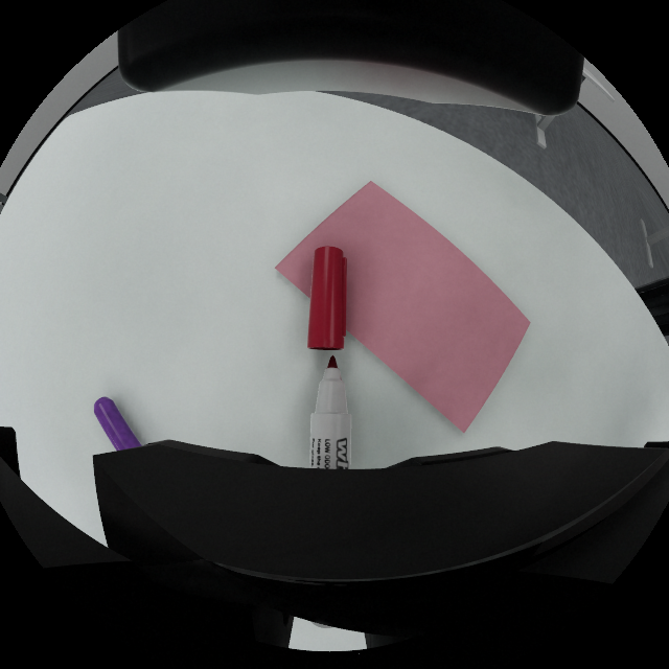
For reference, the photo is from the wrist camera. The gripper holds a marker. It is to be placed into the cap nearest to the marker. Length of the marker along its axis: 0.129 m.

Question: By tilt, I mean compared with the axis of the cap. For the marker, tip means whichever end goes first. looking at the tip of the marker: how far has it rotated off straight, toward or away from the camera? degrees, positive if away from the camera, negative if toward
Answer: +13°

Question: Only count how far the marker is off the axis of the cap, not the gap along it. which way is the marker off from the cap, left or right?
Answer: right

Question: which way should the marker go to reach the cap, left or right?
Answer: left

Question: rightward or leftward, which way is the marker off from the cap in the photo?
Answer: rightward
